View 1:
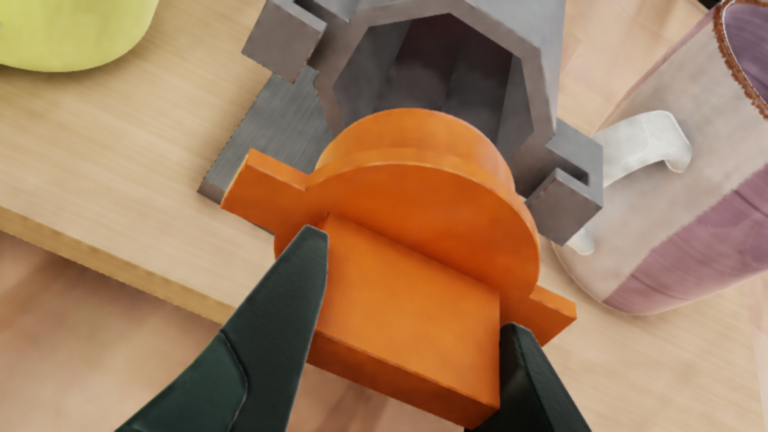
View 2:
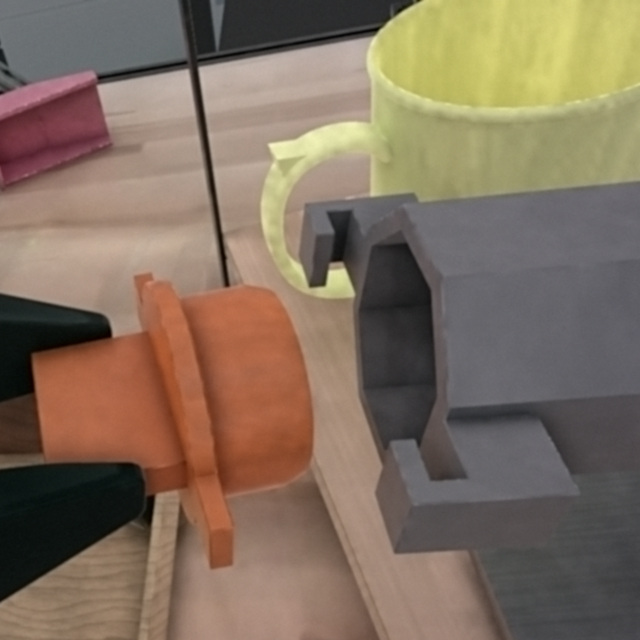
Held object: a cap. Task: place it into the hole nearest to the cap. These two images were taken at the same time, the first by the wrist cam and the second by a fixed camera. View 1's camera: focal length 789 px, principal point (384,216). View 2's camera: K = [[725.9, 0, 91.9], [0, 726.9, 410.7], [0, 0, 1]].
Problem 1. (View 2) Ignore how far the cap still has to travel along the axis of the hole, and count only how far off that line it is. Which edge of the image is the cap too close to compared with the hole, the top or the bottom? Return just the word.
bottom
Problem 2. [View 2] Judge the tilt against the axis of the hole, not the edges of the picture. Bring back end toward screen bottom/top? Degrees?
Toward screen top, 6.6°
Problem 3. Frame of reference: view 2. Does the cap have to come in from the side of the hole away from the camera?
Yes
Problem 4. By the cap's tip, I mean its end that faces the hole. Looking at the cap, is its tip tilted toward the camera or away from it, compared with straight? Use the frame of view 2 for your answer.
away
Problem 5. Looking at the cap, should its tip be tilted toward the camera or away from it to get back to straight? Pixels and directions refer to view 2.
toward
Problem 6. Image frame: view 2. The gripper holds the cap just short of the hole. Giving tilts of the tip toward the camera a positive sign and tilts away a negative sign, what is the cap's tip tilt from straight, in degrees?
-4.7°
